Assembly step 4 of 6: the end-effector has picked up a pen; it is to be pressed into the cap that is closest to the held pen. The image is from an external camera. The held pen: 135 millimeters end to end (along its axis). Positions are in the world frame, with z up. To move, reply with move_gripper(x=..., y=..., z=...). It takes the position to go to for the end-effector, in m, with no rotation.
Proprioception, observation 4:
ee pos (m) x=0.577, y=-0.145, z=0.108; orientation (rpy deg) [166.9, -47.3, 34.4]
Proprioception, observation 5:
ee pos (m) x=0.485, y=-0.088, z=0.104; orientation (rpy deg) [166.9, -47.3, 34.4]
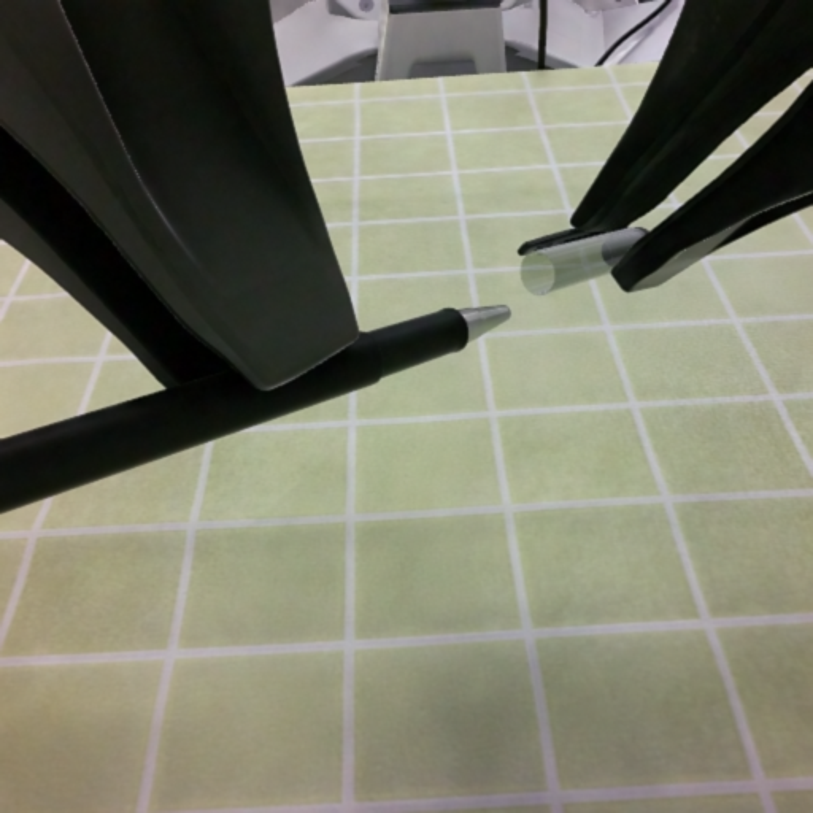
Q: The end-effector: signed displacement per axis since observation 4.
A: x=-0.092, y=0.057, z=-0.004
